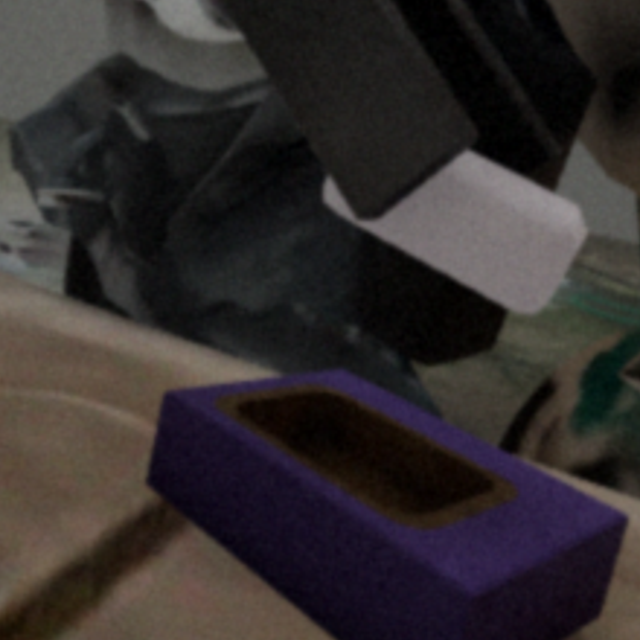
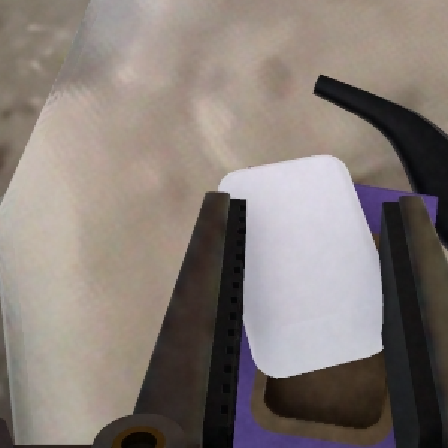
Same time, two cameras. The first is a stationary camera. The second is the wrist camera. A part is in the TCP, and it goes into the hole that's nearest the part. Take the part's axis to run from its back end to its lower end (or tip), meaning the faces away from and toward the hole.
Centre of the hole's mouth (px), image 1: [361, 444]
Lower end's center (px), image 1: [436, 249]
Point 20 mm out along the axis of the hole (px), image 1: [388, 330]
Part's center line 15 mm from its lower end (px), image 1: [476, 170]
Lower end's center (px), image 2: [301, 282]
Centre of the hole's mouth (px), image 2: [335, 329]
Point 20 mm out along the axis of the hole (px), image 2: [340, 305]
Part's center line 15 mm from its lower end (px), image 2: [304, 239]
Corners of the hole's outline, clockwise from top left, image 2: [291, 234], [405, 252], [381, 432], [258, 413]
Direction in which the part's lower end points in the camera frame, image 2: [-0.11, 0.66, 0.74]
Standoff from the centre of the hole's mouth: 33.8 mm
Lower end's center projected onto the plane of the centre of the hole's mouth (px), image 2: [297, 325]
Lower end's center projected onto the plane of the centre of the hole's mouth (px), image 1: [390, 436]
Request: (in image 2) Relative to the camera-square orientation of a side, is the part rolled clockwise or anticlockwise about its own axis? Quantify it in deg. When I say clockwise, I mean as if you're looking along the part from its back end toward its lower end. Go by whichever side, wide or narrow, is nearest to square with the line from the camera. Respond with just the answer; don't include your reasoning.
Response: Anticlockwise, 18 deg
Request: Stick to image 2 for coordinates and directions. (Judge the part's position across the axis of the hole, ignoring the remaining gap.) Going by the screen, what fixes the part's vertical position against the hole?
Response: Bring it lower
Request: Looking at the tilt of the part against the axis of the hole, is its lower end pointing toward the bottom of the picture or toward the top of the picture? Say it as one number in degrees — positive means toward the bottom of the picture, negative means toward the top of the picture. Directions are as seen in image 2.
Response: 15
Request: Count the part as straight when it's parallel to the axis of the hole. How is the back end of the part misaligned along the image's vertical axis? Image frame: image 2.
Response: Tilted up
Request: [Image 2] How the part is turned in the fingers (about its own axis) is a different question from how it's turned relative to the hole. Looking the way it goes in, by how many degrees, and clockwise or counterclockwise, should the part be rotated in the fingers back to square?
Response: It should be rotated 15° clockwise back to square.
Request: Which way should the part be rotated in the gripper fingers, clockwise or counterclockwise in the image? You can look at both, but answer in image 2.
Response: Clockwise
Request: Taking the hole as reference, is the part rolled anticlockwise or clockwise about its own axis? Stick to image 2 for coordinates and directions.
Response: Anticlockwise
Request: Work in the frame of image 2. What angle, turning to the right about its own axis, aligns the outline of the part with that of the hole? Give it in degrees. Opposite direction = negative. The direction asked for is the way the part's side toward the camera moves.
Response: -24
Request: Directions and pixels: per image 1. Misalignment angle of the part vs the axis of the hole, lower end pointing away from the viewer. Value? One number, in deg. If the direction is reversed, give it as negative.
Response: 7
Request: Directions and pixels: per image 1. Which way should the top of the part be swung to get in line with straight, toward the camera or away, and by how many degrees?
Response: Away from the camera, 7°
